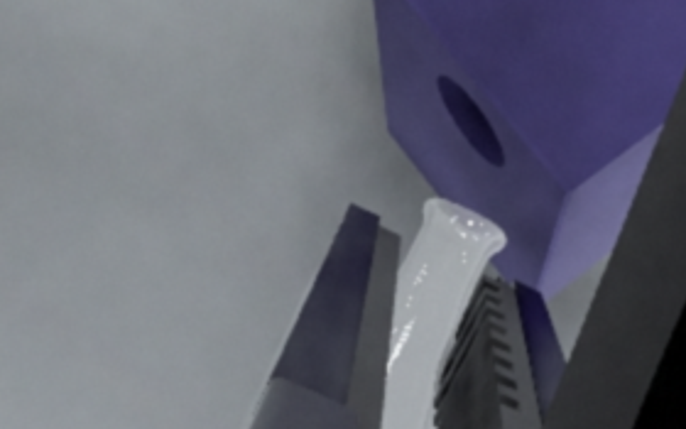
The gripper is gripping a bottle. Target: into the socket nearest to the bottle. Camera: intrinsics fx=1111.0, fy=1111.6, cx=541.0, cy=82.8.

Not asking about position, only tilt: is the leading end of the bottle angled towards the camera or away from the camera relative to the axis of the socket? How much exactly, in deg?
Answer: 5° away

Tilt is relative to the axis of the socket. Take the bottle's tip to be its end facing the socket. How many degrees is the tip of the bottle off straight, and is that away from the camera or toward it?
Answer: 5°, away from the camera

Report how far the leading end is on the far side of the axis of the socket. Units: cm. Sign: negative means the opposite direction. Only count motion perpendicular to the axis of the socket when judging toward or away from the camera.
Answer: +0.83

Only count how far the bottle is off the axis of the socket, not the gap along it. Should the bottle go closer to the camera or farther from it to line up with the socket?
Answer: Closer

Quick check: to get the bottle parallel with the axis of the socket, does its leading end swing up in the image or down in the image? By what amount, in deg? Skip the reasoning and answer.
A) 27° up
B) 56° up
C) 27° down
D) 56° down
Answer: C

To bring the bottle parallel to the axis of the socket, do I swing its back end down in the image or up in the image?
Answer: Up

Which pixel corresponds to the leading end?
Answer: [468, 217]

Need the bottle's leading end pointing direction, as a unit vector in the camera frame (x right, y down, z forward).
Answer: [0.42, -0.83, 0.37]

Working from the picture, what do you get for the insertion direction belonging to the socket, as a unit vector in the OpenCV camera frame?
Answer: [0.78, -0.54, 0.32]

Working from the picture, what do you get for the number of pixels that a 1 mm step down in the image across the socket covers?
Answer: 9.2

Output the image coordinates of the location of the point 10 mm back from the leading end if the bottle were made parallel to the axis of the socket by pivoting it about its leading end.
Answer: [396, 269]

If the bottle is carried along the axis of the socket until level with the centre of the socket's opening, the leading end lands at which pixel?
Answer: [499, 195]

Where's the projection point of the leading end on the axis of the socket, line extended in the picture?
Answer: [436, 144]

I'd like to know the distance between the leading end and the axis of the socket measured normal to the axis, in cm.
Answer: 1.20
